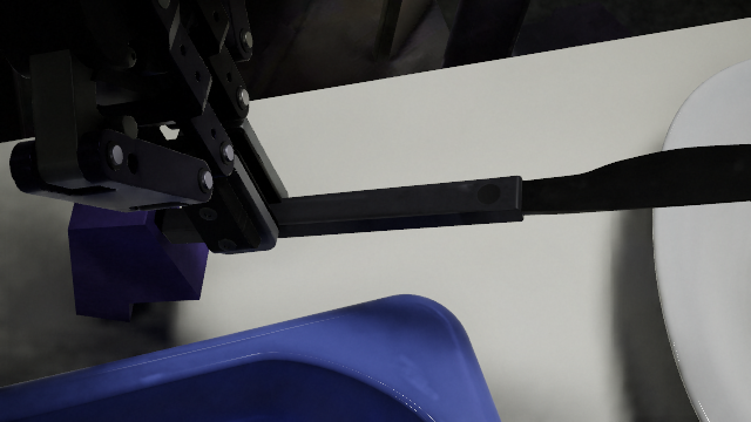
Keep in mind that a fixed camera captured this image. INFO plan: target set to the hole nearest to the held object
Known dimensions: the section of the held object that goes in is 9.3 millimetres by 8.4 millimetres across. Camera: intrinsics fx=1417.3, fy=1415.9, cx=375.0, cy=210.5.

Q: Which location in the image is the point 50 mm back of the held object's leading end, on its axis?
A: (319, 214)
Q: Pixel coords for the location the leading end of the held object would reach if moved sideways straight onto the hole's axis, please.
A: (171, 214)
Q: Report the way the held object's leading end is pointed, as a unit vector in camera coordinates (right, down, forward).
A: [-0.96, 0.08, 0.28]
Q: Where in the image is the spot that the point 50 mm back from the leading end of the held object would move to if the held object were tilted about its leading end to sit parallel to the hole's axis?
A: (320, 216)
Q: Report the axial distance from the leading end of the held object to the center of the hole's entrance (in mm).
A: 3 mm
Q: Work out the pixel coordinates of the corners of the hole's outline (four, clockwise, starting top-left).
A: (159, 191), (172, 209), (166, 238), (153, 221)
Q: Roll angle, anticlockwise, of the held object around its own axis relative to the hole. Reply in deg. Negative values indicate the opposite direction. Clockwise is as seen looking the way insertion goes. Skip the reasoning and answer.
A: 1.5
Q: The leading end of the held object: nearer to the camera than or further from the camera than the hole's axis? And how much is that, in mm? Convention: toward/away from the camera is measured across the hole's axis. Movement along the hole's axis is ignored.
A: nearer, 3 mm
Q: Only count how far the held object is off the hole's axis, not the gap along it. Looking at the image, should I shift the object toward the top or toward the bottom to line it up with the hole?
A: Shift it toward the top of the image.
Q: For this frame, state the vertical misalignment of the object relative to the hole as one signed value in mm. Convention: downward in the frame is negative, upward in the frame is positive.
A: -4 mm
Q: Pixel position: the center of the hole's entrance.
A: (162, 215)
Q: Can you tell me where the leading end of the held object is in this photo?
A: (168, 226)
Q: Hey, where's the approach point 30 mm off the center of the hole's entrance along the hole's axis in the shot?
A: (252, 209)
